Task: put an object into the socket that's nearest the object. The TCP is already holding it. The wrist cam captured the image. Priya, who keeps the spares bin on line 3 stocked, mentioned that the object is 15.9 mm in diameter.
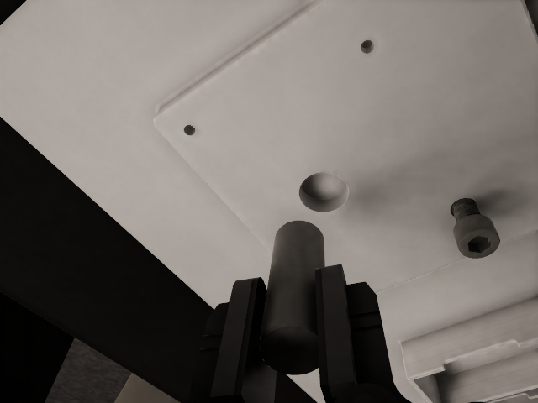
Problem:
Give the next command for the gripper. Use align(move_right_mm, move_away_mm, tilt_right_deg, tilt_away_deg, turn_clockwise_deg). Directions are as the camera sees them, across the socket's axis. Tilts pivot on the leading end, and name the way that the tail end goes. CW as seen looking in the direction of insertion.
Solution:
align(8.4, -3.4, 1, 11, 0)
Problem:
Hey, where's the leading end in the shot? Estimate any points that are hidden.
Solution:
(299, 241)
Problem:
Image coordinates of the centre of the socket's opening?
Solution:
(323, 193)
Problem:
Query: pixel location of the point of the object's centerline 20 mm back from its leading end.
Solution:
(297, 277)
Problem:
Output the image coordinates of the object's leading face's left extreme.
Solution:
(274, 241)
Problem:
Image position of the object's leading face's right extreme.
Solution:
(324, 241)
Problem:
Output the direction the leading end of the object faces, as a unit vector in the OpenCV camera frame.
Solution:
[0.09, -0.44, 0.89]
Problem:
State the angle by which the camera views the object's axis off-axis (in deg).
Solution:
31
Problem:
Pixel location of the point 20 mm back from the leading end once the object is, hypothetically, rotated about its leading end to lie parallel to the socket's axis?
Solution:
(298, 287)
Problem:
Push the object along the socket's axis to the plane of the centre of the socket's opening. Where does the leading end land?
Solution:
(300, 200)
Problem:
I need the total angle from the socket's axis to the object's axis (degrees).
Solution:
11
